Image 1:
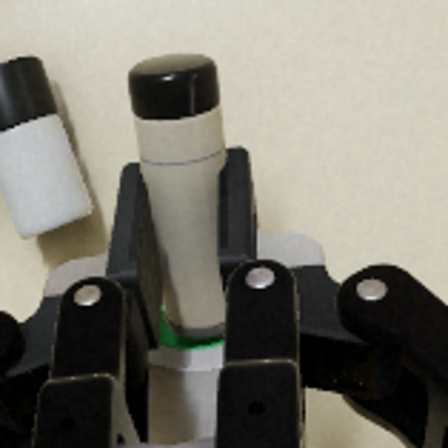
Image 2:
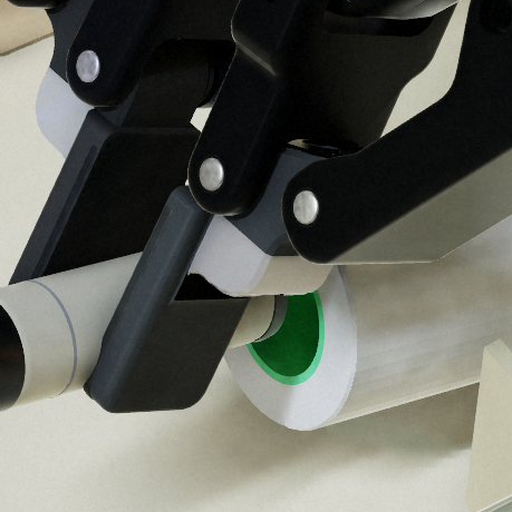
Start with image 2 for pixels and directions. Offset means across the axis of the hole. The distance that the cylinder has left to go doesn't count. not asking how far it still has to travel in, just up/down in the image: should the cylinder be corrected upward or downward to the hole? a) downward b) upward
a

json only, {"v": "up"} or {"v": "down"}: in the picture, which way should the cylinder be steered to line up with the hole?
{"v": "down"}

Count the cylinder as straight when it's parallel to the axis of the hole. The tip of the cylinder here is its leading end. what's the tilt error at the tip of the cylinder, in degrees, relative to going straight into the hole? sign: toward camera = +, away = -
-4°

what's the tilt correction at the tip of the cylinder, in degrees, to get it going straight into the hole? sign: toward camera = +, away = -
+4°

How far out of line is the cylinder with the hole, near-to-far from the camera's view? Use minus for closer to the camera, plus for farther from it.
-1.3 mm

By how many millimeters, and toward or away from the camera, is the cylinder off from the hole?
1.3 mm toward the camera.

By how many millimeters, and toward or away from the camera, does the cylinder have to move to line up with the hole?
1.3 mm away from the camera.
